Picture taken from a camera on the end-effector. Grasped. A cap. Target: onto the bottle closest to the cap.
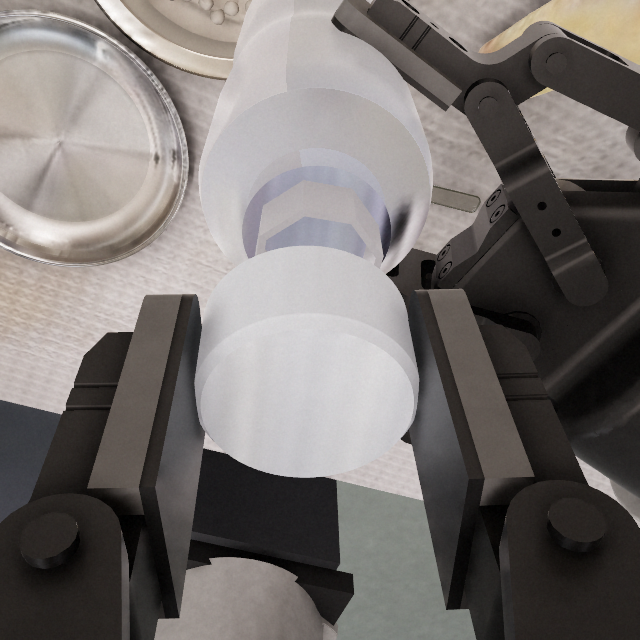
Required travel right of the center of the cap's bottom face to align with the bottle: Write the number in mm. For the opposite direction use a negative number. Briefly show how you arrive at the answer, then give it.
Leading end at [305, 330], bottle at [317, 269]
Gap along the axis ≈ 32.3 mm
Pushed straight on, it lands at [305, 229]
Its miss has a component of 11.5 px left
Scale that way ≈ 5.21 px/mm
Offset = 11.5 / 5.21 = 2.2 mm
Answer: 2.2
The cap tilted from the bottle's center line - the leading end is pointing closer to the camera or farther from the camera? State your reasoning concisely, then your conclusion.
Leading end at [305, 330]
10 mm back along its center line: [306, 375]
If it were straight, that would be at [305, 372]
The difference has a component of 3.9 px farther from the camera
At about 5.43 px/mm, that's 3.9 / 5.43 = 0.7 mm
Its back end leans asin(0.7 / 10) = 4° that way, so its leading end points closer to the camera
Answer: Closer
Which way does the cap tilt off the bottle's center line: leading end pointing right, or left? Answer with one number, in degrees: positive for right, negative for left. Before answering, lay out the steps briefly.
Leading end at [305, 330]
10 mm back along its center line: [306, 375]
If it were straight, that would be at [305, 372]
The difference has a component of 0.9 px right
At about 7.02 px/mm, that's 0.9 / 7.02 = 0.1 mm
Its back end leans asin(0.1 / 10) = 1° that way, so its leading end points left
Answer: -1
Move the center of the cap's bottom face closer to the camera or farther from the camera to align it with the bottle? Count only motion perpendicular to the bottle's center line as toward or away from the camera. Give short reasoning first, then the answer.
Leading end at [305, 330], bottle at [317, 269]
Gap along the axis ≈ 32.3 mm
Pushed straight on, it lands at [305, 229]
Its miss has a component of 39.7 px closer to the camera
Scale that way ≈ 4.53 px/mm
Offset = 39.7 / 4.53 = 8.8 mm
Answer: Farther
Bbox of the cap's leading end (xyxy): [203, 245, 407, 401]
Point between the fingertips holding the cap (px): [306, 371]
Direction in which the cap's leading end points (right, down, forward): [-0.03, -0.64, 0.77]
